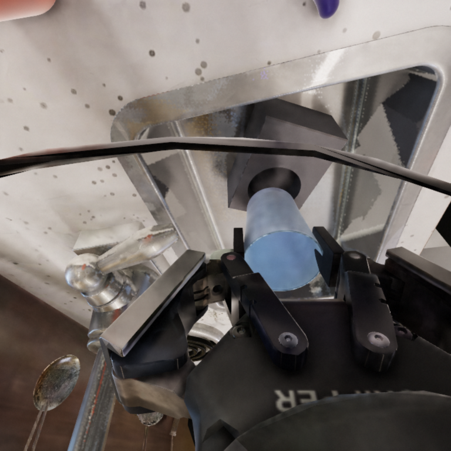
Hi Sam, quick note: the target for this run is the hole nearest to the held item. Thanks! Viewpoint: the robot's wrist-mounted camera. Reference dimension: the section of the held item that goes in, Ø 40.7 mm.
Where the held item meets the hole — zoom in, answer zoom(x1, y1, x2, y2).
zoom(190, 160, 370, 340)
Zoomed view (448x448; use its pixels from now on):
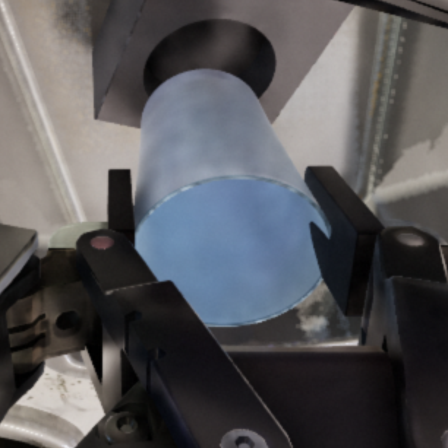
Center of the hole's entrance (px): [209, 73]
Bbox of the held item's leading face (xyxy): [141, 67, 260, 169]
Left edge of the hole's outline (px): [144, 88]
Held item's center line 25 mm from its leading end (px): [209, 163]
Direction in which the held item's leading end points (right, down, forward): [0.04, -0.55, 0.83]
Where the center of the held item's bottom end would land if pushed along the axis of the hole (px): [195, 98]

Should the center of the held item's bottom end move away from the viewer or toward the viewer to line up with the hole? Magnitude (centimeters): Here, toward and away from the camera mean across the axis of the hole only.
0.93 cm toward

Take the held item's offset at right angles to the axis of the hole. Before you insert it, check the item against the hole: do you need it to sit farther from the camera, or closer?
Closer

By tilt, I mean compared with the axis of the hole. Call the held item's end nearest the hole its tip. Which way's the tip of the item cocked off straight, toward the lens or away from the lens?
Away

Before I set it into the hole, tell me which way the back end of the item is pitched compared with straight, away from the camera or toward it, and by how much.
Toward the camera by 14°
